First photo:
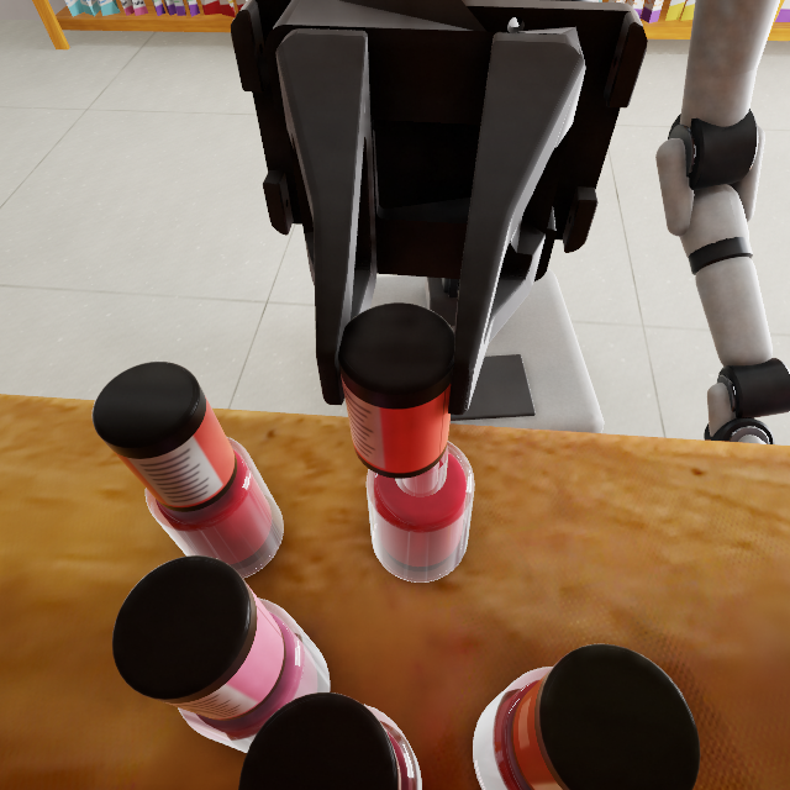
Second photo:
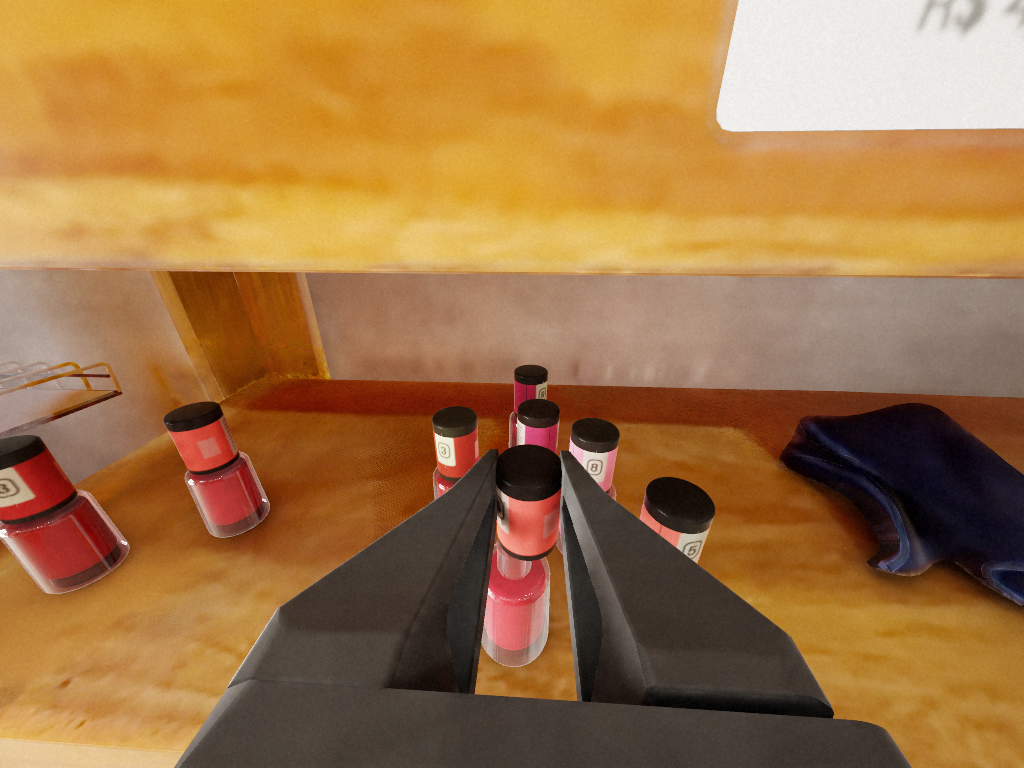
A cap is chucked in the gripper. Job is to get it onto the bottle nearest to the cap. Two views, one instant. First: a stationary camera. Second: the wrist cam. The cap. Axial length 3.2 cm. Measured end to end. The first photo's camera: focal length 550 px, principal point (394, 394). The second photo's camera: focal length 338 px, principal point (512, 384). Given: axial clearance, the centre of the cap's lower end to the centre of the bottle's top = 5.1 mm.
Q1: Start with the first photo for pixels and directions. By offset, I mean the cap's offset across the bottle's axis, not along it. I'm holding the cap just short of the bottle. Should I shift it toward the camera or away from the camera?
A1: I should shift it toward the camera.
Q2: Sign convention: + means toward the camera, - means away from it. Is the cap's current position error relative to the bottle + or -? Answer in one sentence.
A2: The error is -.
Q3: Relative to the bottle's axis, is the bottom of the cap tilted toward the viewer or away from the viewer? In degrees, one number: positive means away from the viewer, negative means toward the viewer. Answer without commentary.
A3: -1
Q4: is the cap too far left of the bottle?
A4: yes
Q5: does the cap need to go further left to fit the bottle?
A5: no
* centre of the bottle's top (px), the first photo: (420, 450)
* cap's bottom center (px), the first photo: (400, 436)
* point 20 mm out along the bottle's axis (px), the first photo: (421, 400)
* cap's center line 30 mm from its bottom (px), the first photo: (397, 348)
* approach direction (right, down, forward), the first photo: [0.03, 0.59, 0.81]
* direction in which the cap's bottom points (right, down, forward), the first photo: [0.02, 0.60, 0.80]
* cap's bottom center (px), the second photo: (527, 533)
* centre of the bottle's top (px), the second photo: (514, 542)
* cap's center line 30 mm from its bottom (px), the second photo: (528, 467)
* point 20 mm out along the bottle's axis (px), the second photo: (514, 501)
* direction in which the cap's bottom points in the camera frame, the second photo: [0.00, 0.90, 0.43]
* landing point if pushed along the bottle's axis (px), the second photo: (527, 543)
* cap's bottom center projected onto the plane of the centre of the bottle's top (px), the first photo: (400, 447)
